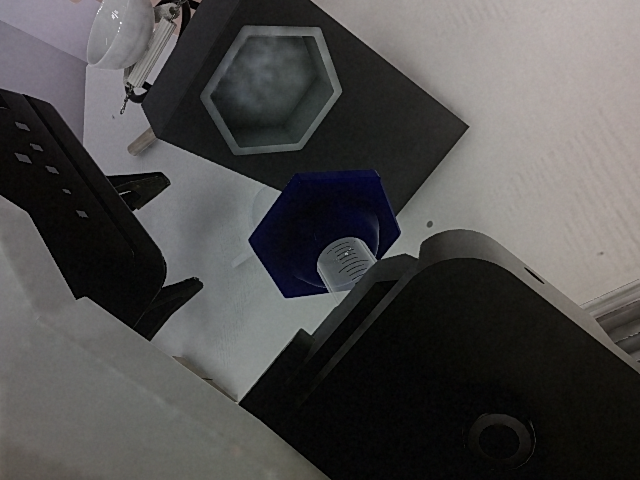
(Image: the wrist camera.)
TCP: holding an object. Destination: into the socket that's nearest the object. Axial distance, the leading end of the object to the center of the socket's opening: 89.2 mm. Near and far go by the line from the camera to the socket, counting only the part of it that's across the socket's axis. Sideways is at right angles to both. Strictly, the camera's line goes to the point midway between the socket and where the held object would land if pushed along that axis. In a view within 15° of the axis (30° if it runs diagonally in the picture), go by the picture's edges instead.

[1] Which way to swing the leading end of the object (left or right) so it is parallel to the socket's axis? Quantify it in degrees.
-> left, 2°

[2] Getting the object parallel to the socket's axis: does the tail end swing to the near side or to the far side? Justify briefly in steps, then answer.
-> If it were straight, the object would be seen about 48° from end-on
It's seen about 41° from end-on
Its tail end leans 48 - 41 = 7° to the near side, so its leading end points to the far side
=> far side
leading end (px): x=325, y=232
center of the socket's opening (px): x=275, y=94
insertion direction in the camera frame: [-0.43, -0.61, 0.67]
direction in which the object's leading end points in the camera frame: [-0.34, -0.56, 0.76]
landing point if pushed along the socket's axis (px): x=244, y=121
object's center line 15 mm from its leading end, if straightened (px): x=344, y=258
